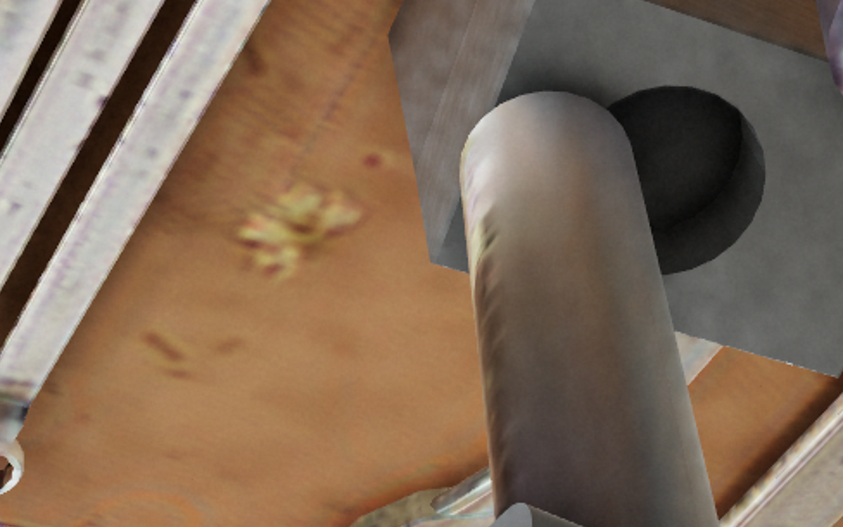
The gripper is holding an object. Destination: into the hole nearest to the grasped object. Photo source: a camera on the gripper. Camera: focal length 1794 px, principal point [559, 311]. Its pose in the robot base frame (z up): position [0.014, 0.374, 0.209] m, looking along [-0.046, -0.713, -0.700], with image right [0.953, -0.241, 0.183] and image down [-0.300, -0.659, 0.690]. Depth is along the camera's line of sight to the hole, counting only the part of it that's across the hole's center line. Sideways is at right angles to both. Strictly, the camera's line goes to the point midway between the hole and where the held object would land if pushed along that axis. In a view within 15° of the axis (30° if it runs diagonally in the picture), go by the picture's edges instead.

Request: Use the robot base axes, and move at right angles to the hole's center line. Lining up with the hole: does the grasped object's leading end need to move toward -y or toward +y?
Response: -y
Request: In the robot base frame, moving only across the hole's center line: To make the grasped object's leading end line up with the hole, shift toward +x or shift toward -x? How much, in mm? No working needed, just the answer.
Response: 12.5 mm +x
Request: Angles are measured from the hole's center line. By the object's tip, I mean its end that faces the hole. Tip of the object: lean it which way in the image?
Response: Left
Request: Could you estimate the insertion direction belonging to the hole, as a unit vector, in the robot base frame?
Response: [-0.03, -0.29, -0.96]
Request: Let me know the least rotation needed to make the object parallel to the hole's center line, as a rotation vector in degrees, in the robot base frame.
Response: [-6, 4, -1]
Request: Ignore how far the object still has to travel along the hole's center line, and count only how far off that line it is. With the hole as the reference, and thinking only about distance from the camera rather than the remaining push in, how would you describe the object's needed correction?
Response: Further from the camera
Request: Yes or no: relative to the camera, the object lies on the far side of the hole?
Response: No
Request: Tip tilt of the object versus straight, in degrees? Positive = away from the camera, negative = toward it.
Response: -6°
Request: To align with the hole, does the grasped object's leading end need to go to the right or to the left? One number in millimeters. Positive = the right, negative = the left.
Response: 11.9
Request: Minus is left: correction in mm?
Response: 11.9 mm
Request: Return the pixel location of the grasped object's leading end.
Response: [546, 169]
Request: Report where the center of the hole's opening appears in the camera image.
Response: [665, 182]
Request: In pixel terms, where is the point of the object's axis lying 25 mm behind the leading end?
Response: [567, 292]
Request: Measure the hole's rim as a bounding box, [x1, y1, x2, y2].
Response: [563, 85, 766, 275]
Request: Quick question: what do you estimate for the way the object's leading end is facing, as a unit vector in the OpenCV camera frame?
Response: [-0.09, -0.56, 0.82]
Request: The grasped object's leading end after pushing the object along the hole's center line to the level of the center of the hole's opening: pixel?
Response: [545, 163]
